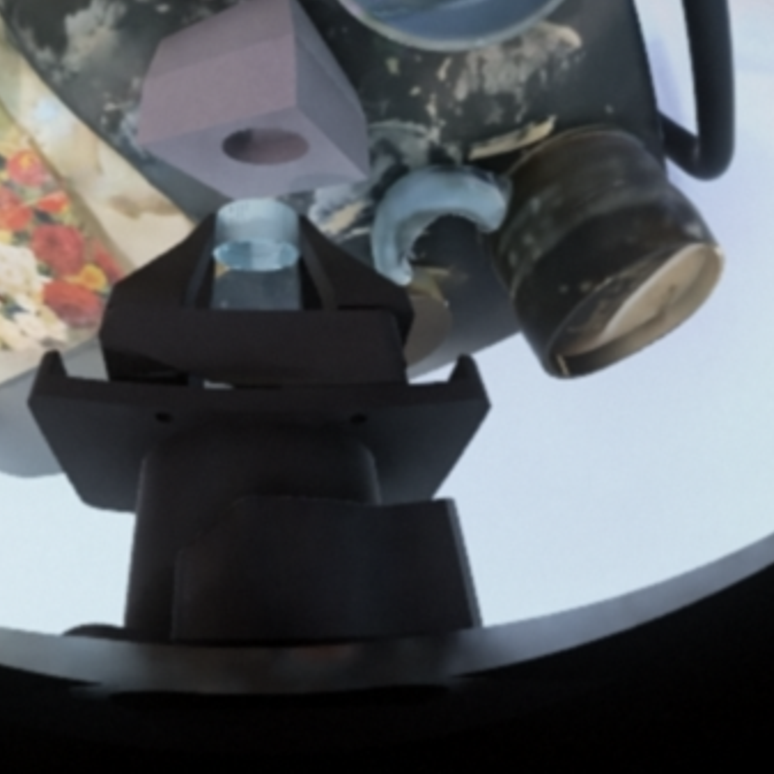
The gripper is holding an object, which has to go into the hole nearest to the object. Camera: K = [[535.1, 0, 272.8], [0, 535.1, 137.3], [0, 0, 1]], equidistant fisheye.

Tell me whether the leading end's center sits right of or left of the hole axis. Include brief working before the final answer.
Leading end at (256, 216), hole at (265, 147)
Gap along the axis ≈ 25.6 mm
Pushed straight in, it lands at (257, 153)
Its miss has a component of 7.3 px left
Scale that way ≈ 2.58 px/mm
Offset = 7.3 / 2.58 = 2.8 mm
Final answer: left
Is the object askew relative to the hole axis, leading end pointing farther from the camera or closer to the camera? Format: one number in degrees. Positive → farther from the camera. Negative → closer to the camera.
9
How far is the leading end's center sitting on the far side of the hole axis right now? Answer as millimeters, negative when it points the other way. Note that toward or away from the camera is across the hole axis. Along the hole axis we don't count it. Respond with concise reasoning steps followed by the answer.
Leading end at (256, 216), hole at (265, 147)
Gap along the axis ≈ 25.6 mm
Pushed straight in, it lands at (257, 153)
Its miss has a component of 6.0 px farther from the camera
Scale that way ≈ 1.06 px/mm
Offset = 6.0 / 1.06 = 5.7 mm
Final answer: 5.7
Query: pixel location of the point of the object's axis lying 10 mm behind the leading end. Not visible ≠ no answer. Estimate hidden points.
(256, 240)
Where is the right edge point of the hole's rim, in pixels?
(309, 148)
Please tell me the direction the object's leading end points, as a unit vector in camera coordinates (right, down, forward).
[-0.01, -0.83, 0.56]
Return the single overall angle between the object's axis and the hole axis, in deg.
9
